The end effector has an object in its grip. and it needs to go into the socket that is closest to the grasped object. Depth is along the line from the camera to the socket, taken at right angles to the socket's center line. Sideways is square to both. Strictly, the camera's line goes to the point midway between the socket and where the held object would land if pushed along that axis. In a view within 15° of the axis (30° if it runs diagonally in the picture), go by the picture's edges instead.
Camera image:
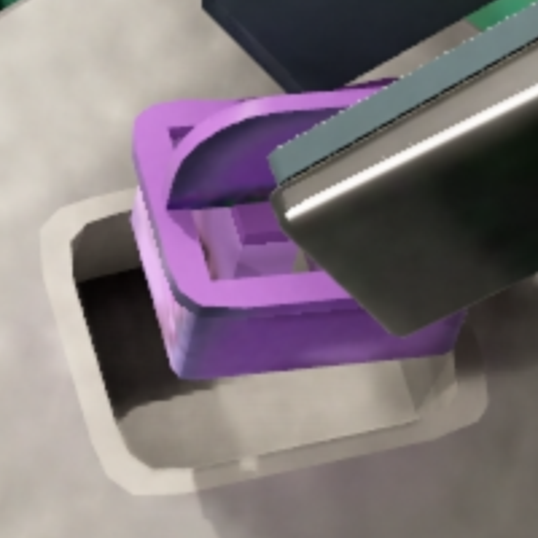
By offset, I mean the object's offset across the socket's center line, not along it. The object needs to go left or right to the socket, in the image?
Left
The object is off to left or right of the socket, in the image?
Right
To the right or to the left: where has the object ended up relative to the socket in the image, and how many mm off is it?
To the right, 1 mm
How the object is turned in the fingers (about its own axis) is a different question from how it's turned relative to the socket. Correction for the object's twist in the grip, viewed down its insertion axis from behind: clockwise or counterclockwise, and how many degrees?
Counterclockwise 4.4°
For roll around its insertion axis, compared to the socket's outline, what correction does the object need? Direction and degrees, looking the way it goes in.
Counterclockwise 5.5°
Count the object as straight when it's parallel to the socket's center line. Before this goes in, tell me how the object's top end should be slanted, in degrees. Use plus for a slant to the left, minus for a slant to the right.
-6.7°
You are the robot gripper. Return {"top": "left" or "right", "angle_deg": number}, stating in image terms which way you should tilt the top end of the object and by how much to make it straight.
{"top": "right", "angle_deg": 6.7}
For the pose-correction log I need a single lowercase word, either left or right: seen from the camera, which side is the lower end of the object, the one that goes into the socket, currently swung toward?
right
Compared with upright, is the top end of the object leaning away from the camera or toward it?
away
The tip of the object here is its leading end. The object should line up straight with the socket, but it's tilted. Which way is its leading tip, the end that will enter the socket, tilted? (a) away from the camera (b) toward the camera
b
